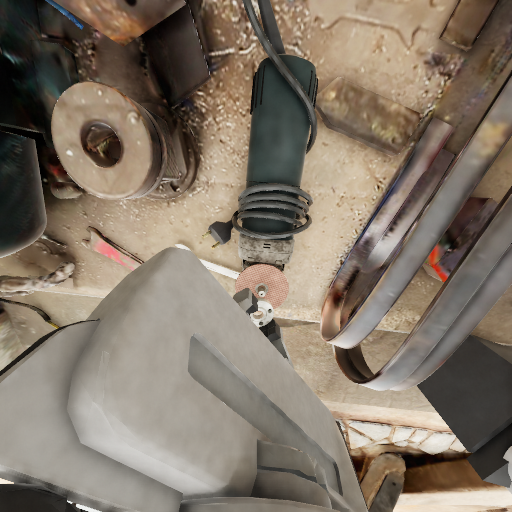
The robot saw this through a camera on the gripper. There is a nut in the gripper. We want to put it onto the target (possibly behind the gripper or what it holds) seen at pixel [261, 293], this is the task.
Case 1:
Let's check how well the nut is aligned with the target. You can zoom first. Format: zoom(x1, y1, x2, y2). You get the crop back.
zoom(190, 260, 290, 360)
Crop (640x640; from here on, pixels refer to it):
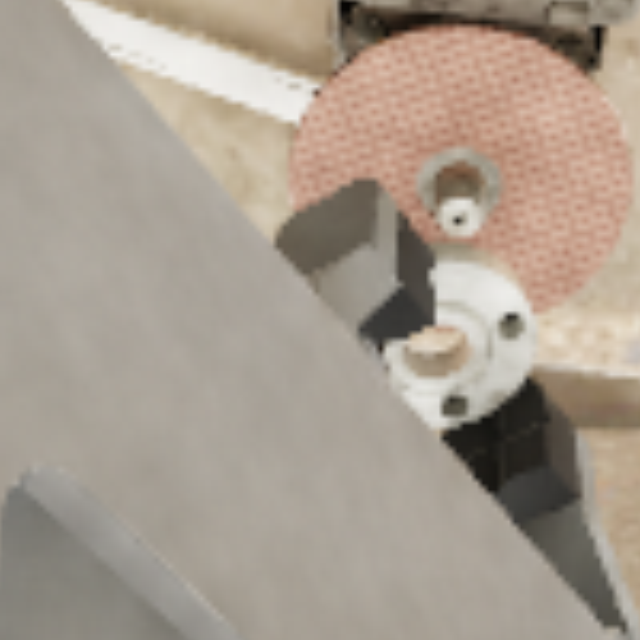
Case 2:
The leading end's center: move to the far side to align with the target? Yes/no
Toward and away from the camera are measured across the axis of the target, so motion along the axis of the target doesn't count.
Yes
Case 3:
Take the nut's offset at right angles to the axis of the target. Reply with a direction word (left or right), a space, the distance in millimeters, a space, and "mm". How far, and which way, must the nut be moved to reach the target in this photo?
right 4 mm
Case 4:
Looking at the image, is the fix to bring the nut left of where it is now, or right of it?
The fix is to bring it right.
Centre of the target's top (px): (459, 217)
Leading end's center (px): (432, 326)
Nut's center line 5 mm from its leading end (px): (436, 347)
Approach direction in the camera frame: [0.03, -0.33, 0.94]
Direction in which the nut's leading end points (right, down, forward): [-0.12, -0.36, 0.92]
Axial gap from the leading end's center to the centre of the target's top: 35 mm
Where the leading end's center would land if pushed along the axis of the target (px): (436, 205)
